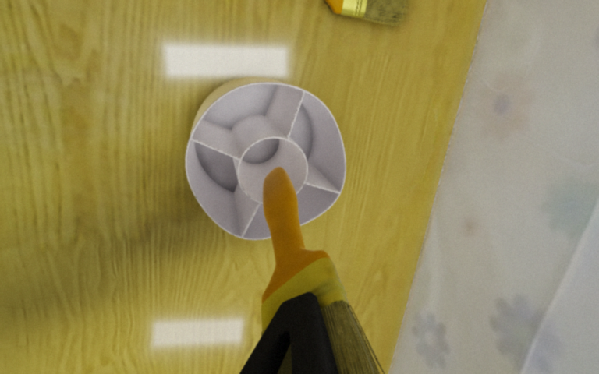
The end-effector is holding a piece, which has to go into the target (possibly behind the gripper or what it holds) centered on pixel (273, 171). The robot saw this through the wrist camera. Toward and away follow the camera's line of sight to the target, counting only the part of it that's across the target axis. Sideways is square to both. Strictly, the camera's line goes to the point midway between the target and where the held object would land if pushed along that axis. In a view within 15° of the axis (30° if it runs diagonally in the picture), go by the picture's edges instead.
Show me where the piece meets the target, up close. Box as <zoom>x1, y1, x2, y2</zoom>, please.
<zoom>190, 110, 310, 230</zoom>
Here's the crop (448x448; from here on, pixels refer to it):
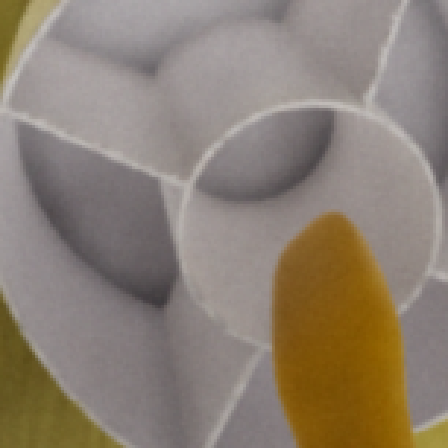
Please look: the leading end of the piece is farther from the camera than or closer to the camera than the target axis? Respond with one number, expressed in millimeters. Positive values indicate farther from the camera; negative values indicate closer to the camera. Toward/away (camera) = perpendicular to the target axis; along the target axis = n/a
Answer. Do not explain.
-0.3
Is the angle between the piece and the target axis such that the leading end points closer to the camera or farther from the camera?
closer
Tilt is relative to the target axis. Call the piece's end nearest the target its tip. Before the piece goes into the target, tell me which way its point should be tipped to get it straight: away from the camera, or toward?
Away
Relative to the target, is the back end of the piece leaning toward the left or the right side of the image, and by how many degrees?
Toward the left side, 7 degrees
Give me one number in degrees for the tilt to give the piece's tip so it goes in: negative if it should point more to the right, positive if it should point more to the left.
+7°
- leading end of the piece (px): x=313, y=234
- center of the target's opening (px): x=312, y=231
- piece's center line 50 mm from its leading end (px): x=339, y=364
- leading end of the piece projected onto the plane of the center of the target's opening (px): x=311, y=230
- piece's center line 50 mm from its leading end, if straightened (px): x=368, y=330
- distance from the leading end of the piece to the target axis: 0.3 mm
